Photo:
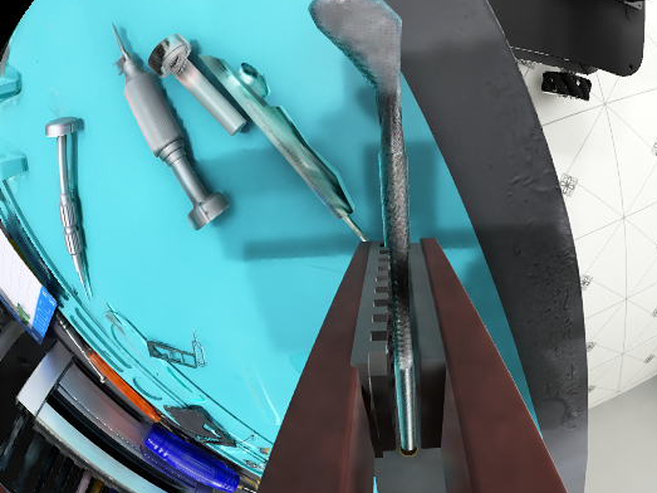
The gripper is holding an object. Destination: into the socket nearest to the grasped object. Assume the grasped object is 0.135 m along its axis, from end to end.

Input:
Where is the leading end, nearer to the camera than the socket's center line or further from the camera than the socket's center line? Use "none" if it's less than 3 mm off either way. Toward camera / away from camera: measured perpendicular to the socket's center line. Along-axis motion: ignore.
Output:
none

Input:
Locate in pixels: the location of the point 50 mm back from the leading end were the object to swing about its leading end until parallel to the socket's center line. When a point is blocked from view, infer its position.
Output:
(407, 360)

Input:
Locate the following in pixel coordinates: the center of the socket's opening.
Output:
(408, 448)

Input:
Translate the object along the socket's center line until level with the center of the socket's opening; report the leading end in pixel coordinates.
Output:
(408, 447)

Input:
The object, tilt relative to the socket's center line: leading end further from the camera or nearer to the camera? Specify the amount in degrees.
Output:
nearer, 4 deg

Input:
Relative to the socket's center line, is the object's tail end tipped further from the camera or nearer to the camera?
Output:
further

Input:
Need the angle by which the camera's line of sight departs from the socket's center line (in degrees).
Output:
25 deg

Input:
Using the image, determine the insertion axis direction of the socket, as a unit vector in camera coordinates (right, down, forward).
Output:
[0.02, 0.83, 0.55]

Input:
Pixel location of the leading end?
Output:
(408, 445)

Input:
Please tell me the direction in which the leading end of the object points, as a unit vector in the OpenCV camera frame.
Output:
[0.04, 0.87, 0.49]

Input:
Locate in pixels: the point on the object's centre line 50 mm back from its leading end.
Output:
(403, 351)

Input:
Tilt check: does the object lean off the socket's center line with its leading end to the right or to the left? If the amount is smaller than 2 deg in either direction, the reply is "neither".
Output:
neither
